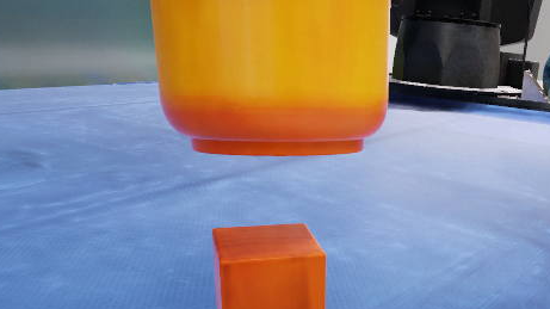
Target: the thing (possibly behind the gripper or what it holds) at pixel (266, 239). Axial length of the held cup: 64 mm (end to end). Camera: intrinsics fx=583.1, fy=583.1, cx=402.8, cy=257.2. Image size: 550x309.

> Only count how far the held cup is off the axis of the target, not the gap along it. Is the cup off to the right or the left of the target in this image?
The right
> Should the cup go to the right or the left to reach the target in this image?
The left
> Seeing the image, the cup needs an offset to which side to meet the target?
The left
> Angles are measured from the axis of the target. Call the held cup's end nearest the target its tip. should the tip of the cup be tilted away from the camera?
yes
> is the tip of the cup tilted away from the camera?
no
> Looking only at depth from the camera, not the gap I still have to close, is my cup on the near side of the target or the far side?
It's on the near side.
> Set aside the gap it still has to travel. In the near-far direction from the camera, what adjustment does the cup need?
Move it farther from the camera.
